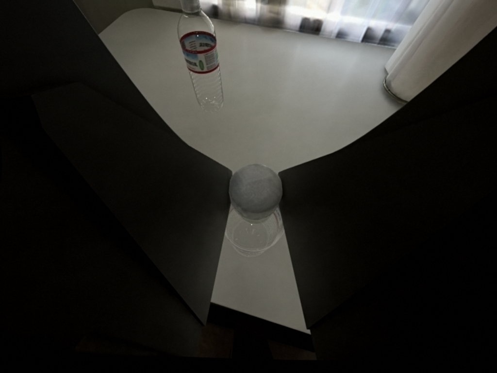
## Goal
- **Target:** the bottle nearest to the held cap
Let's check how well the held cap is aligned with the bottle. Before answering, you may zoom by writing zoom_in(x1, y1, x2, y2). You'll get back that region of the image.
zoom_in(180, 150, 310, 280)
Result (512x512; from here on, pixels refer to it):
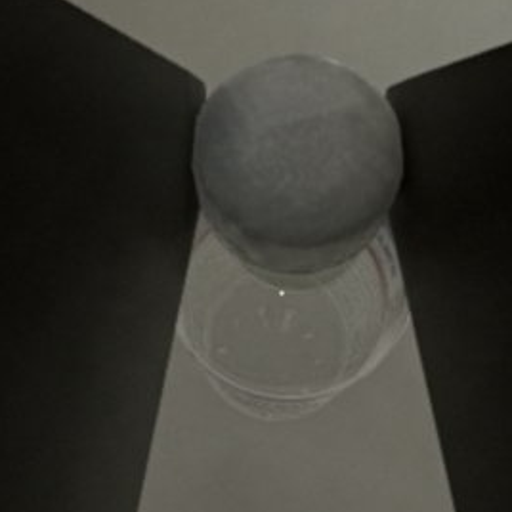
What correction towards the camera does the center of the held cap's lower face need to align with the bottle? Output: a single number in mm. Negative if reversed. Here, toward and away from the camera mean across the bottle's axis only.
-7.8
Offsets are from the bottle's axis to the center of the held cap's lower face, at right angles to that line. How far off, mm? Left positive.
1.4 mm
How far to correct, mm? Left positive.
-1.4 mm
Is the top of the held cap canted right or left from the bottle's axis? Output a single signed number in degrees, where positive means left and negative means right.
+0.5
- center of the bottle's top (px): (296, 216)
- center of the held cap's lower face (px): (293, 182)
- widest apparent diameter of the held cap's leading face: 192 px
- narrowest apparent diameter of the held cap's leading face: 179 px
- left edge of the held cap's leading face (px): (199, 168)
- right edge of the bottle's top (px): (369, 227)
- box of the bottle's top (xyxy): [224, 150, 369, 288]
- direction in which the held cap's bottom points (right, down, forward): [-0.01, 0.40, 0.92]
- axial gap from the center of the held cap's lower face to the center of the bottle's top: 38.3 mm
